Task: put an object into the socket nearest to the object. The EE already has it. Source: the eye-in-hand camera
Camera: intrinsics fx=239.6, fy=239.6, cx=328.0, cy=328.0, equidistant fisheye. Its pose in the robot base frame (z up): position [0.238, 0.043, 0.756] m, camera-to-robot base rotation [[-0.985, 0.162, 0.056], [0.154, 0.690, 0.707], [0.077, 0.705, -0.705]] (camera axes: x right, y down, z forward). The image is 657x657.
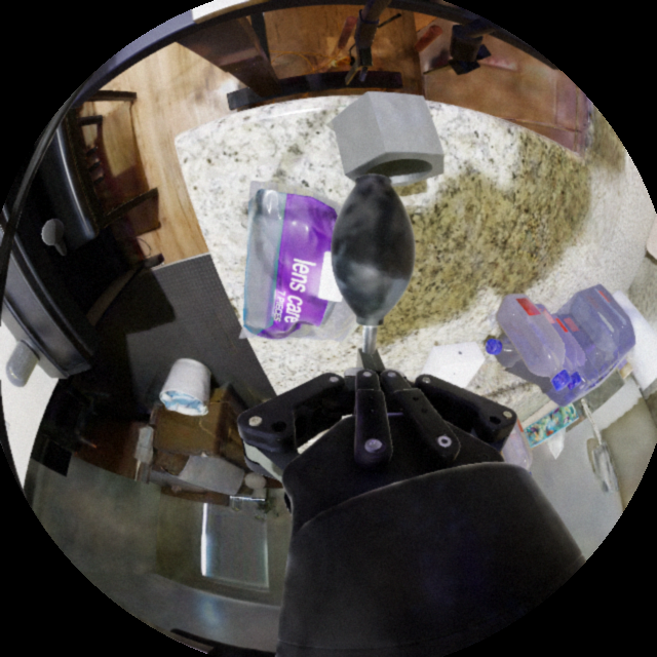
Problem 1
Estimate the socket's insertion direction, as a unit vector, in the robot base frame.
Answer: [0.00, -0.86, -0.51]
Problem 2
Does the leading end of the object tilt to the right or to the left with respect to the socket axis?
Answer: right
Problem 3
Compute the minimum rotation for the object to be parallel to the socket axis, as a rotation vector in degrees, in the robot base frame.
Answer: [-1, -5, 9]
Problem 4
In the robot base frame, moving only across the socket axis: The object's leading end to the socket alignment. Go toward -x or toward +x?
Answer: -x
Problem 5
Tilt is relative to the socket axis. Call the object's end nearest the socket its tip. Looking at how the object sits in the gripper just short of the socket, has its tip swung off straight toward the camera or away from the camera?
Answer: Its tip has swung 4° away from the camera.
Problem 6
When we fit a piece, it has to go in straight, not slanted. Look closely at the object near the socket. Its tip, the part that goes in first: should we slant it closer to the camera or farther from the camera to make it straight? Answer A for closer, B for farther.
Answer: A
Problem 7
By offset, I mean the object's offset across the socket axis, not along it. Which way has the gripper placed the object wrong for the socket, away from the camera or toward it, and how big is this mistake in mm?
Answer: Toward the camera, 7 mm.
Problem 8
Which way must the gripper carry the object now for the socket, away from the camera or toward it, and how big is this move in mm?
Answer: Away from the camera, 7 mm.
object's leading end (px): (373, 180)
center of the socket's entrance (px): (398, 172)
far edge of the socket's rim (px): (398, 182)
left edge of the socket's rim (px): (363, 178)
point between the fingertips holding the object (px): (365, 361)
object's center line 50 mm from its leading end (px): (373, 253)
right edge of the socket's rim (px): (432, 168)
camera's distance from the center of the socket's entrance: 17.5 cm
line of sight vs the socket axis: 70 deg
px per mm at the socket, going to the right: 1.5
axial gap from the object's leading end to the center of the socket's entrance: 5 mm
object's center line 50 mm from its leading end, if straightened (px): (387, 253)
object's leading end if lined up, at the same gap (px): (399, 179)
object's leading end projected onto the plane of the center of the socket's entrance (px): (371, 173)
